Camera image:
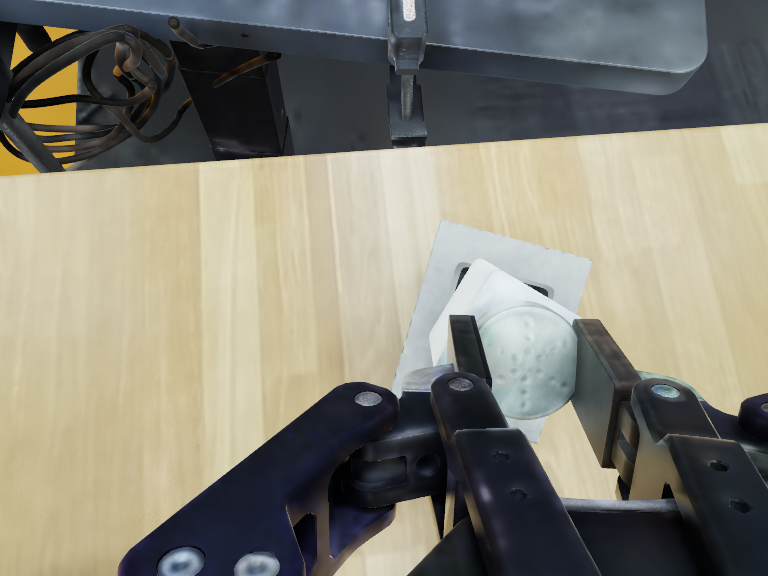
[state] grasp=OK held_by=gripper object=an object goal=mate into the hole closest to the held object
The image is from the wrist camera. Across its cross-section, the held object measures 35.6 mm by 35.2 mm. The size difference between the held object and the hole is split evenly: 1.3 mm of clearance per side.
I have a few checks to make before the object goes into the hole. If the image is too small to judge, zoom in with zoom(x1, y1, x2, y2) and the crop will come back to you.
zoom(400, 220, 600, 420)
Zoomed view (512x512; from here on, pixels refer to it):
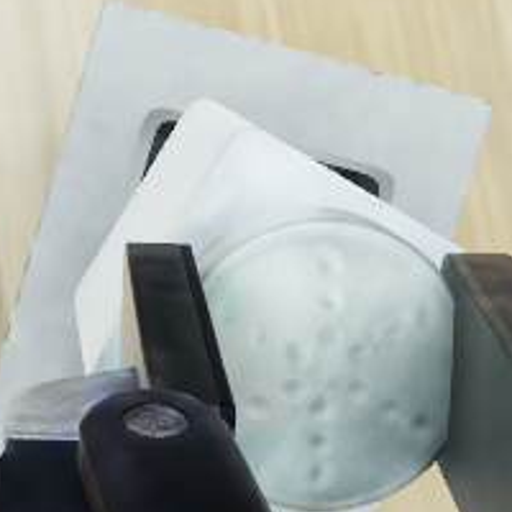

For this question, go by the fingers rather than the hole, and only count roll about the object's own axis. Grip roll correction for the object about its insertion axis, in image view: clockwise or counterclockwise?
counterclockwise

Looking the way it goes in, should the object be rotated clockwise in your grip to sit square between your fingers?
No

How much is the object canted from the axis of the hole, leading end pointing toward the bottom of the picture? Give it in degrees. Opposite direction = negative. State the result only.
-8.4

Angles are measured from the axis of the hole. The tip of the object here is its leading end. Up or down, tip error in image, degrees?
Up 8.4°

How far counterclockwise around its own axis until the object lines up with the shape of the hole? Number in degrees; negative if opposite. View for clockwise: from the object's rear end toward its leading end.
15.0

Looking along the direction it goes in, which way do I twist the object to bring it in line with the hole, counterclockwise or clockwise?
Twist it 15.0° counterclockwise.

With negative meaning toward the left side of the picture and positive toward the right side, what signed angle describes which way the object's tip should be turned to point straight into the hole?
+8.0°
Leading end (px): [238, 261]
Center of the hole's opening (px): [236, 259]
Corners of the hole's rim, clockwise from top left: [147, 102], [400, 173], [326, 421], [77, 343]
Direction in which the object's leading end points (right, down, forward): [0.04, -0.11, 0.99]

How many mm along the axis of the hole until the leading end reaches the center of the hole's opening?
Can't tell exactly from nearly end-on: roughly 0 to 16 mm. A look from the side would help.
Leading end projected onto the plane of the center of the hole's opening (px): [239, 259]
